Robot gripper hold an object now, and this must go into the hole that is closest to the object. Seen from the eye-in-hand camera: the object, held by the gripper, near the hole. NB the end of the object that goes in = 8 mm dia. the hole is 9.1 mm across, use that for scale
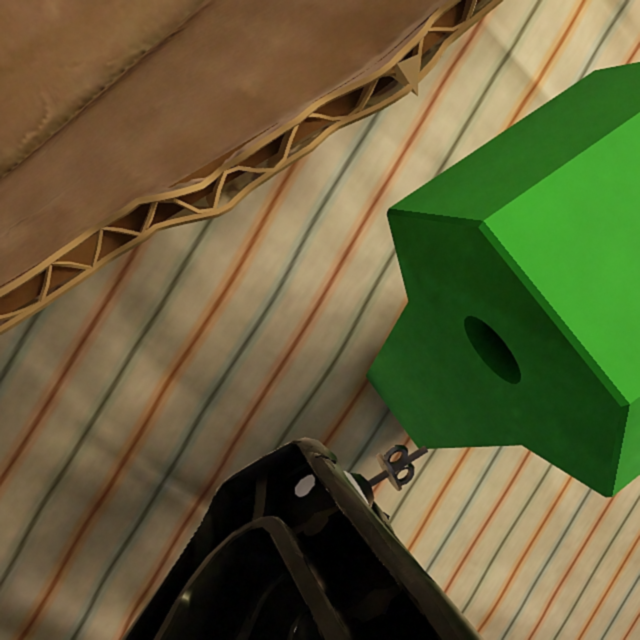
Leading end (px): x=427, y=447
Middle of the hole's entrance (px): x=491, y=350
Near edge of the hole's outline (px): x=502, y=340
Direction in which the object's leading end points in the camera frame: [0.86, -0.49, 0.17]
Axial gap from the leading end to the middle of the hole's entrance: 10.8 mm
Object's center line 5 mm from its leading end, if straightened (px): x=393, y=473
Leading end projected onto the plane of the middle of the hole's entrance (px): x=499, y=393
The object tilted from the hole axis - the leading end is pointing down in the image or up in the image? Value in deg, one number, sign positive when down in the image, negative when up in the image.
5
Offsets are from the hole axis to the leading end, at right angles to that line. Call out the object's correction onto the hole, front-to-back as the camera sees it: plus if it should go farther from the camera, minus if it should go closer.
-7.4 mm
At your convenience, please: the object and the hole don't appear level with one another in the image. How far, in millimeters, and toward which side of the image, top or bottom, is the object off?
Toward the bottom, 4.4 mm
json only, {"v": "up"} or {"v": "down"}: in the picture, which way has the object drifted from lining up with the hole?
{"v": "down"}
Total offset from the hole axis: 8.6 mm
